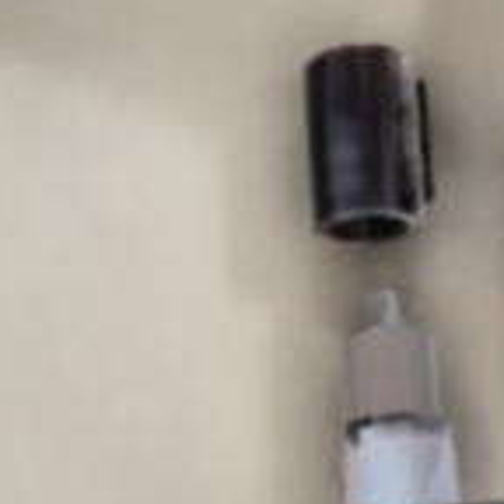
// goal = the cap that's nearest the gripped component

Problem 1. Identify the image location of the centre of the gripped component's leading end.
(381, 289)
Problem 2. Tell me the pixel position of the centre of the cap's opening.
(368, 228)
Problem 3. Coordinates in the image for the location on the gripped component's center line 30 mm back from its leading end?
(396, 460)
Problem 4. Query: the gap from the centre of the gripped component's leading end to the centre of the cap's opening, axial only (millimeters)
11 mm
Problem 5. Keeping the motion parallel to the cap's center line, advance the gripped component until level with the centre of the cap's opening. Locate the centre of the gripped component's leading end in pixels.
(378, 231)
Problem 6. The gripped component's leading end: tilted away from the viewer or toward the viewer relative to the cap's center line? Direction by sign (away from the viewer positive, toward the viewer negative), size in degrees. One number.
+1
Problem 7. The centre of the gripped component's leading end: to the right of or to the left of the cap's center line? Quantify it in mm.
right, 2 mm
